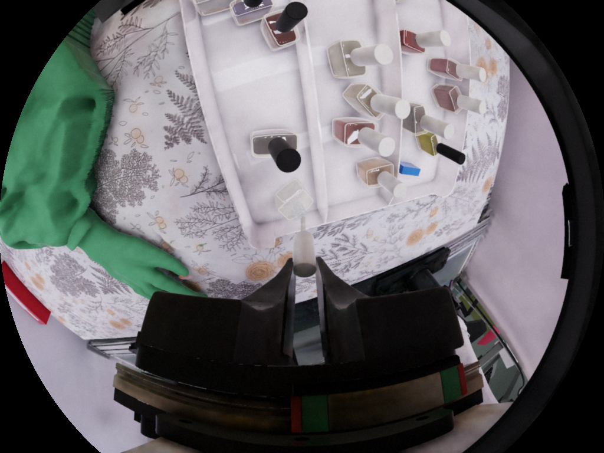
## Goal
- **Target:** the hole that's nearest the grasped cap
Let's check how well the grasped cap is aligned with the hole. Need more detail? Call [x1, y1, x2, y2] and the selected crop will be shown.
[250, 180, 350, 280]
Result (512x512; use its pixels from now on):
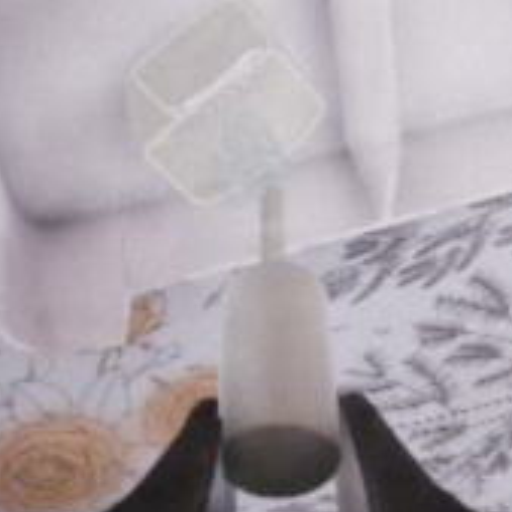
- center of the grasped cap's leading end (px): [271, 188]
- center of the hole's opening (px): [259, 183]
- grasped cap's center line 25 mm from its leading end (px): [274, 290]
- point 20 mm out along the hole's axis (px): [292, 257]
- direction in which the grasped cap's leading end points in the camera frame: [-0.01, -0.63, 0.77]
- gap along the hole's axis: 1.7 mm
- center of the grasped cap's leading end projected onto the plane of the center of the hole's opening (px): [268, 183]
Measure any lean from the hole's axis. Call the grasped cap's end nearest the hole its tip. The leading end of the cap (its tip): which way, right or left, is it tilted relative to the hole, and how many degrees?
Right, 13°
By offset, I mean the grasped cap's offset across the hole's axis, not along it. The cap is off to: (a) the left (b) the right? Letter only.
b
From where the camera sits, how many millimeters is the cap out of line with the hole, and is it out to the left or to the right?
1.4 mm, to the right
